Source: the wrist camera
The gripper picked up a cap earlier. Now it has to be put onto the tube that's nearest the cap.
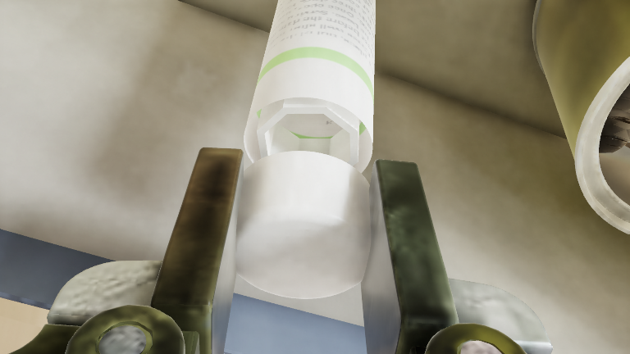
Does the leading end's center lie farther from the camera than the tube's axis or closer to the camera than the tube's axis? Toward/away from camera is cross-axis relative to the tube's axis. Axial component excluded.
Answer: Farther

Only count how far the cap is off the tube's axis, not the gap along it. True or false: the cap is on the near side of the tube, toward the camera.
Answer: False

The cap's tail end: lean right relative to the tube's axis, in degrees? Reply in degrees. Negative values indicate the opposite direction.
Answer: +2

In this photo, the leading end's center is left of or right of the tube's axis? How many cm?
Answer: 0.0 cm

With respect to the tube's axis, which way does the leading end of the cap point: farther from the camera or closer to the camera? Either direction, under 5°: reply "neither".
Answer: neither

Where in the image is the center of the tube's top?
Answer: (308, 146)

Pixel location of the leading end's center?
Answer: (304, 199)

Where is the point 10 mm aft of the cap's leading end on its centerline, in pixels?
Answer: (301, 242)

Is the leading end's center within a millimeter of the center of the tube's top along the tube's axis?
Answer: No

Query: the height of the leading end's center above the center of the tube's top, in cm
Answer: 0.9 cm

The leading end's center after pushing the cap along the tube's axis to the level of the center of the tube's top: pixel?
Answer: (308, 164)
